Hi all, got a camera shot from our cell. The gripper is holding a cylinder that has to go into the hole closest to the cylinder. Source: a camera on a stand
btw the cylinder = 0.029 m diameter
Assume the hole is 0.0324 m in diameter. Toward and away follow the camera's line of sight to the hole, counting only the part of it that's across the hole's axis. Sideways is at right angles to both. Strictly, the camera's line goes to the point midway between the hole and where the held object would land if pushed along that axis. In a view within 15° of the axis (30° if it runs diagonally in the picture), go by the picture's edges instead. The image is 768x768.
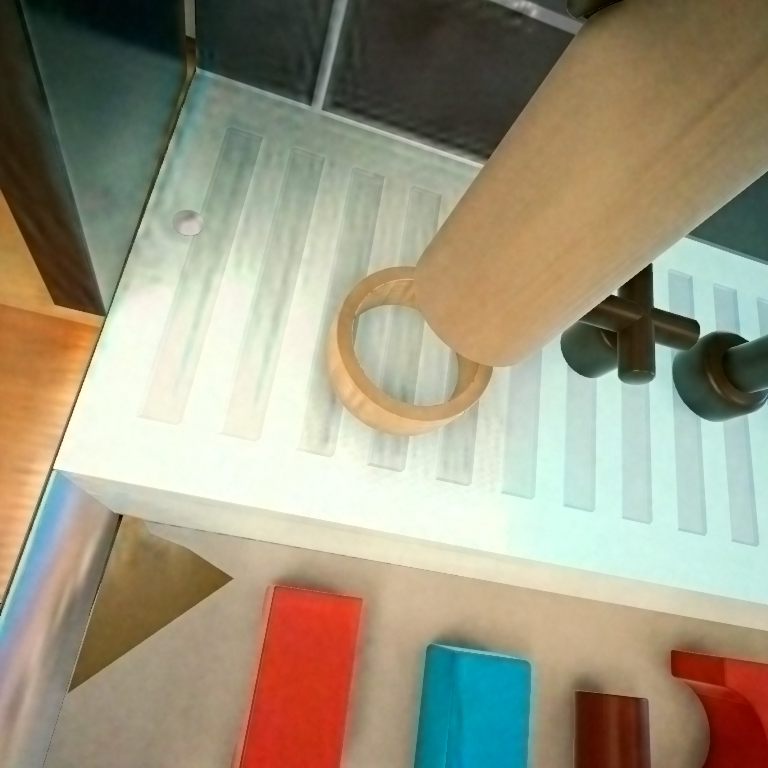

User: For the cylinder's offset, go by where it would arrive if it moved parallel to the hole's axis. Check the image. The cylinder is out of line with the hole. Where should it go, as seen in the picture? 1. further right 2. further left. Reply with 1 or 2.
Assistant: 2
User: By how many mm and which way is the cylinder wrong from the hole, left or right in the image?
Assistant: 4.0 mm right
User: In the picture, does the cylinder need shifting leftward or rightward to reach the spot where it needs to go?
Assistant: It needs shifting leftward.
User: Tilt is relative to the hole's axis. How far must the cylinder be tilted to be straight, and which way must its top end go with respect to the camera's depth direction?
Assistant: 9 degrees, top end toward the camera
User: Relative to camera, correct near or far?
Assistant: Far
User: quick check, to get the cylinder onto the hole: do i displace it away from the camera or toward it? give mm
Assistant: away from the camera, 0.9 mm
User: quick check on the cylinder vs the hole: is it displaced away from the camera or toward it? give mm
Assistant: toward the camera, 0.9 mm
